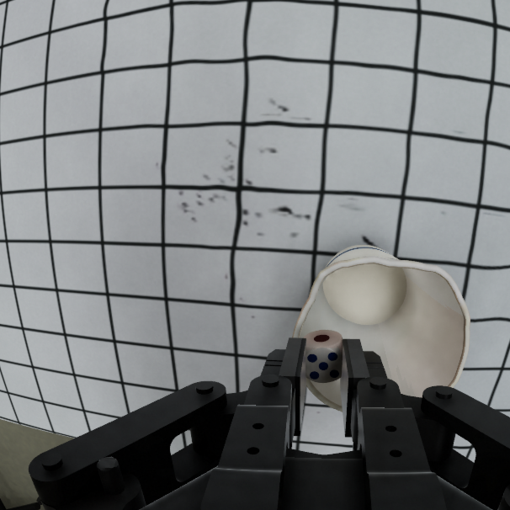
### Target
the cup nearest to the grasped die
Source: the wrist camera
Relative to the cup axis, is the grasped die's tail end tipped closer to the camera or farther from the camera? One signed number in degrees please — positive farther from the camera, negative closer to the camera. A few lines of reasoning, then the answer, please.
If it were straight, the grasped die would be seen about 29° from end-on
It's seen about 28° from end-on
Its tail end leans 29 - 28 = 1° closer to the camera, so its leading end points farther from the camera
Answer: -1

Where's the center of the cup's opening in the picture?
(387, 343)

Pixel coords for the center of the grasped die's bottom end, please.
(323, 346)

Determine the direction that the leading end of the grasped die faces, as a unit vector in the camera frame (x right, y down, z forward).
[0.05, -0.37, 0.93]

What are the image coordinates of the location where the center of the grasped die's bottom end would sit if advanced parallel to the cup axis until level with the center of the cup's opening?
(323, 345)

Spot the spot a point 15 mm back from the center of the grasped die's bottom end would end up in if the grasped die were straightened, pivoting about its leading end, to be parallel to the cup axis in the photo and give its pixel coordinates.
(323, 365)

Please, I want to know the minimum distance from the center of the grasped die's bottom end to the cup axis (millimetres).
26.5 mm
